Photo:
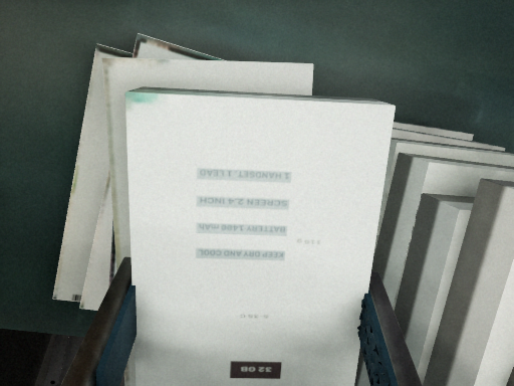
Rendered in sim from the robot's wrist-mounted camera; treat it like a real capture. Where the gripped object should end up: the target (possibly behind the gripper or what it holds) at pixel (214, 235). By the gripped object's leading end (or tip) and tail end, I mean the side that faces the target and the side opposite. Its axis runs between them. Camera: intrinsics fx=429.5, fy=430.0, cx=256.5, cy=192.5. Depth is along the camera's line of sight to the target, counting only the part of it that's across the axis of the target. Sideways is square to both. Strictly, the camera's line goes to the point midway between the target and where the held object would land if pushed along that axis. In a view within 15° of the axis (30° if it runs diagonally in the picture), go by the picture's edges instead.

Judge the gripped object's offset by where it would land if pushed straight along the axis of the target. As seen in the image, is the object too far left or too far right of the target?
Too far right
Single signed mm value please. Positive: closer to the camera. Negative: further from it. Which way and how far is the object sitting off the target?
-15.3
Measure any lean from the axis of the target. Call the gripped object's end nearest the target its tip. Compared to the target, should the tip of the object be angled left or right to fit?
Left.
